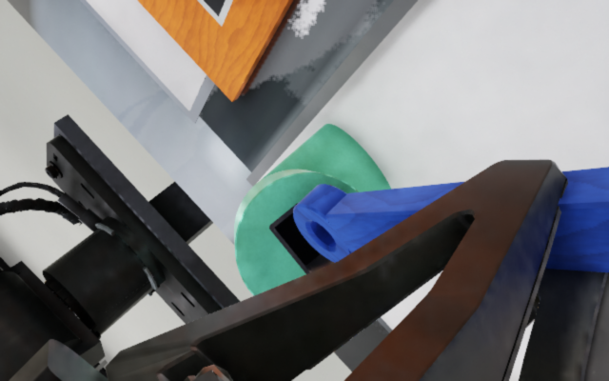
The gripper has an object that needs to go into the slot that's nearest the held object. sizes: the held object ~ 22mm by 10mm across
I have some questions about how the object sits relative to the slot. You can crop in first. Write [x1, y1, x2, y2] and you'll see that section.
[210, 90, 450, 330]
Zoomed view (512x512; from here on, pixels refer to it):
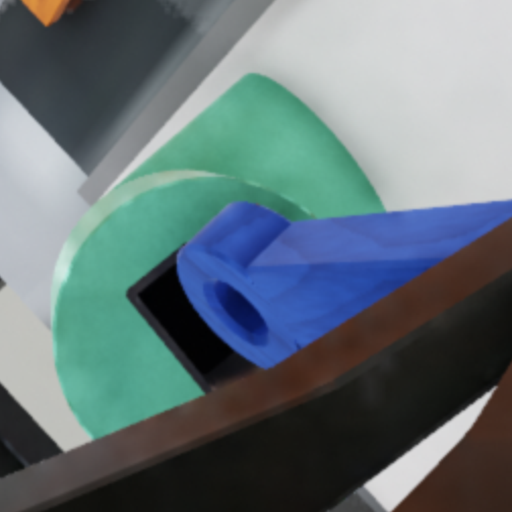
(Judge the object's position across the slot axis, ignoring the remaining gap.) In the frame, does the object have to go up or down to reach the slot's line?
It has to go down in the frame.
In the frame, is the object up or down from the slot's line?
It's up from the line in the frame.
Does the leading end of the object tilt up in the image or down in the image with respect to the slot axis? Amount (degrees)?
down, 6.7°
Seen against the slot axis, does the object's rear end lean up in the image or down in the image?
up
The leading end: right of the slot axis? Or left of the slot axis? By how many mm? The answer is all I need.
right, 0.5 mm
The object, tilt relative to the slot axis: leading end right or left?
left
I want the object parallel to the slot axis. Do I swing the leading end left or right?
right
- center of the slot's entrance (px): (211, 334)
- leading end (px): (219, 288)
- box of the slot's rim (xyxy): [132, 249, 289, 418]
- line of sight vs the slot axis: 12.3°
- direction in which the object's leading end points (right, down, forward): [-0.48, 0.06, 0.87]
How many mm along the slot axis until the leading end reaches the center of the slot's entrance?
Can't tell exactly from nearly end-on: about 0 to 19 mm. A side view would settle it.
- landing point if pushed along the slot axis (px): (215, 285)
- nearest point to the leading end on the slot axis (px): (215, 339)
